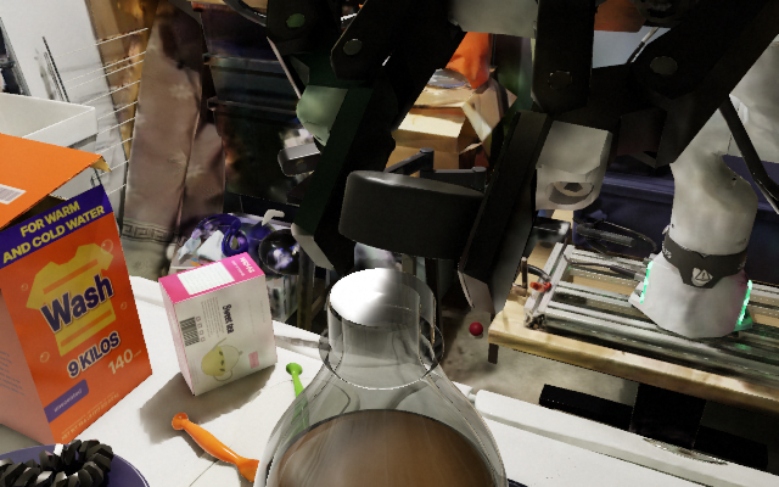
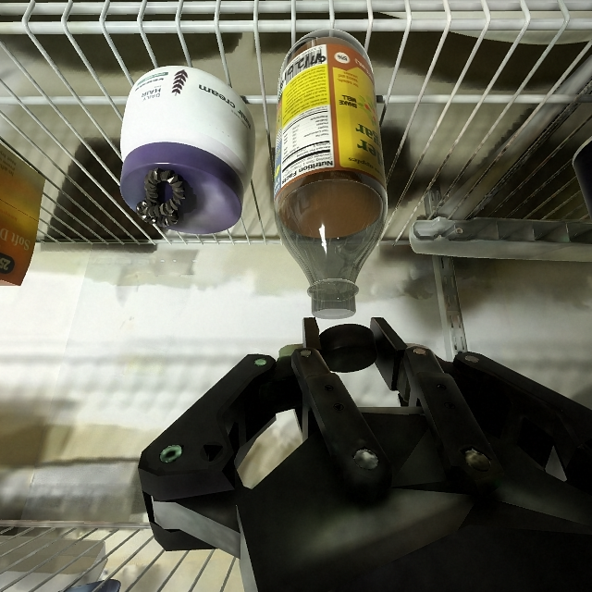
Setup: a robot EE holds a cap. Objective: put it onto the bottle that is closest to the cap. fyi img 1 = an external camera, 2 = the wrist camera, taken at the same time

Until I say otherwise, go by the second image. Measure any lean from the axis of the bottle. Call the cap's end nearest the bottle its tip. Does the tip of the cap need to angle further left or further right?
Further right
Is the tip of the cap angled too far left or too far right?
Too far left
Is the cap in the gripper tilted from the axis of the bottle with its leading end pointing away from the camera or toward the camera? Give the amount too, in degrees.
away, 20 degrees
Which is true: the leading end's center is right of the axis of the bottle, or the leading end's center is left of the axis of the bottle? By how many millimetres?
right, 6 mm
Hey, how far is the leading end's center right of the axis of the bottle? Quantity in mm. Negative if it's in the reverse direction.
+6
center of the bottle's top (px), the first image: (380, 294)
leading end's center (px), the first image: (408, 241)
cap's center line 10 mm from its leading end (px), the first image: (416, 195)
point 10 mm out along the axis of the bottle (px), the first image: (380, 256)
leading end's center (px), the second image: (345, 339)
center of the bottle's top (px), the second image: (333, 314)
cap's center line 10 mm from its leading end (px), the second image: (347, 356)
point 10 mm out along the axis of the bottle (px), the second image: (333, 332)
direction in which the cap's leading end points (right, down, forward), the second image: [-0.02, -0.77, 0.64]
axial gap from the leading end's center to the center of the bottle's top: 14 mm
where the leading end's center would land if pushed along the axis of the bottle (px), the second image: (344, 314)
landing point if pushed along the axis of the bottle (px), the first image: (407, 296)
